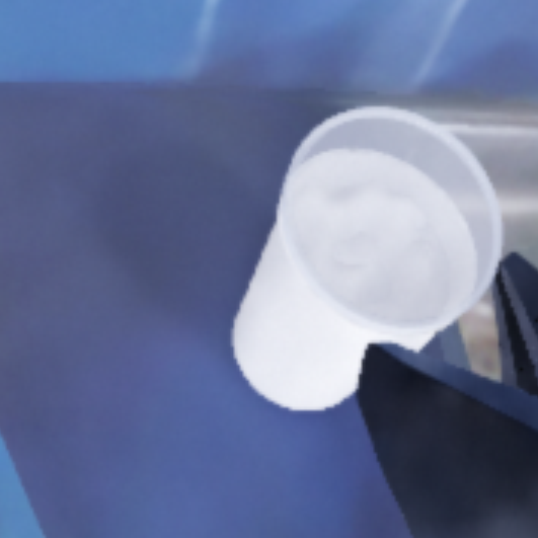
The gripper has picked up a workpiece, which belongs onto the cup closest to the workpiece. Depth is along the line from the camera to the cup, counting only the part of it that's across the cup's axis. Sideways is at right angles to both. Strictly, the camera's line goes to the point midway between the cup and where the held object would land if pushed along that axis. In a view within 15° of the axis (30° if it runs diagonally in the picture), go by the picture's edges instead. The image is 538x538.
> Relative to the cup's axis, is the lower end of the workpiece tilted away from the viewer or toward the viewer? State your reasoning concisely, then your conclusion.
If it were straight, the workpiece would be seen about 44° from end-on
It's seen about 31° from end-on
Its top leans 44 - 31 = 13° toward the viewer, so its lower end points away from the viewer
Final answer: Away

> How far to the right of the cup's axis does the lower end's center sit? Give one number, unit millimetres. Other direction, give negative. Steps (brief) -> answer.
Lower end at (393, 218), cup at (382, 235)
Gap along the axis ≈ 14.1 mm
Pushed straight on, it lands at (381, 233)
Its miss has a component of 1.5 px to the left
Scale that way ≈ 1.96 px/mm
Offset = 1.5 / 1.96 = 0.8 mm
Final answer: -0.8
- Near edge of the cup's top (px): (328, 308)
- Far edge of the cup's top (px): (425, 174)
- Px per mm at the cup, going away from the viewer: 1.5
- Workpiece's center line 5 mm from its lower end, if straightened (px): (397, 212)
